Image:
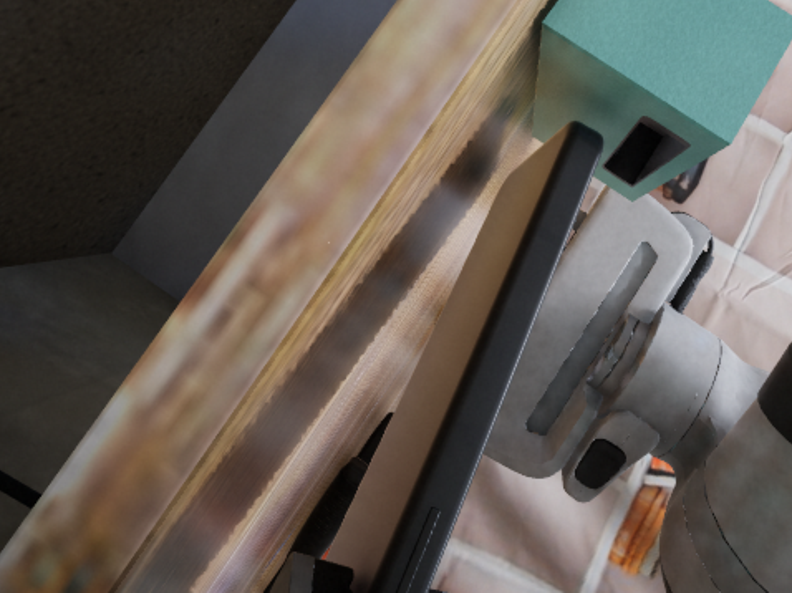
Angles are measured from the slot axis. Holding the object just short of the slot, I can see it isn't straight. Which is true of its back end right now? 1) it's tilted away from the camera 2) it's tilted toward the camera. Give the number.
2
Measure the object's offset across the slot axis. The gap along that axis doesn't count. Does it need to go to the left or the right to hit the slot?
right
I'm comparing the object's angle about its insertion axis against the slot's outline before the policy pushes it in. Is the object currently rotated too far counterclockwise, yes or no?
No.
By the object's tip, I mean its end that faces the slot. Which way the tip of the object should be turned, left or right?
It should be turned to the right.
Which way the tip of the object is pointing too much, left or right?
It points too much to the left.
